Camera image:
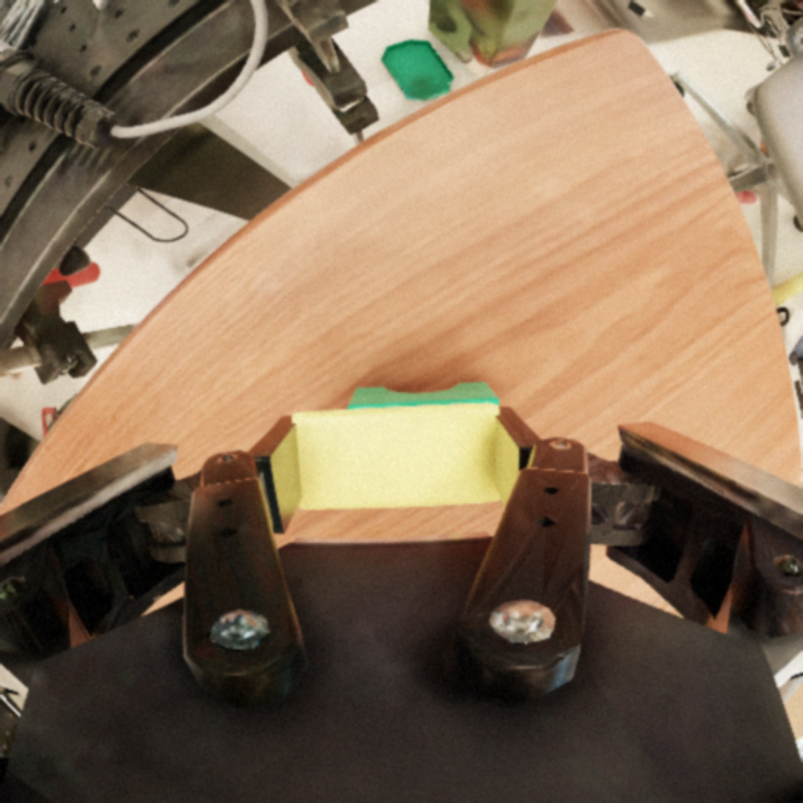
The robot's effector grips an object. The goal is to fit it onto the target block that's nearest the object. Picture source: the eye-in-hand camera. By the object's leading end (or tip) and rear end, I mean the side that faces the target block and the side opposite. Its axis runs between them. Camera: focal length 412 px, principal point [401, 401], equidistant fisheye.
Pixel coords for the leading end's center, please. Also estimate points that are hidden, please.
[397, 451]
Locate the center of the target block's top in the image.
[425, 436]
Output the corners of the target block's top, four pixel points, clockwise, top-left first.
[346, 405], [500, 397], [498, 465], [353, 473]
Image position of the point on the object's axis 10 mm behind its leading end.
[396, 457]
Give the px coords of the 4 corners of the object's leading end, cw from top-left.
[302, 410], [489, 402], [491, 490], [308, 497]
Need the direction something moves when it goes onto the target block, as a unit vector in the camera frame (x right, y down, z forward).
[0.01, -0.27, 0.96]
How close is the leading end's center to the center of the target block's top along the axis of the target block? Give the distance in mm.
33.3 mm
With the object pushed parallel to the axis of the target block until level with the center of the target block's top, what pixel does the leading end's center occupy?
[399, 419]
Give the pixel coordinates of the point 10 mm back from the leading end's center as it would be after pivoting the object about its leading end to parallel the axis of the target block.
[396, 464]
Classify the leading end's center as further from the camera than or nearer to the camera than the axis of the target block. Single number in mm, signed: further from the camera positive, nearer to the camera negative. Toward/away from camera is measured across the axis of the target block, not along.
-8.0
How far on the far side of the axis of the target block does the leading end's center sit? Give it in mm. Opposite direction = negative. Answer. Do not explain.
-8.0
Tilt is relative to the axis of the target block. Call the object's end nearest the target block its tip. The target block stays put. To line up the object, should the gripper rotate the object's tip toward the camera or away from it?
Rotate the tip 14° toward the camera.
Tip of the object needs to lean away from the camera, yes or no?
No
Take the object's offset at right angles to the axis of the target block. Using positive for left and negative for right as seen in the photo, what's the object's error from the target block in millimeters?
+10.0 mm
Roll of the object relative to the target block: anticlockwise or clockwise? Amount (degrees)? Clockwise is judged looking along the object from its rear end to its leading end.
0°
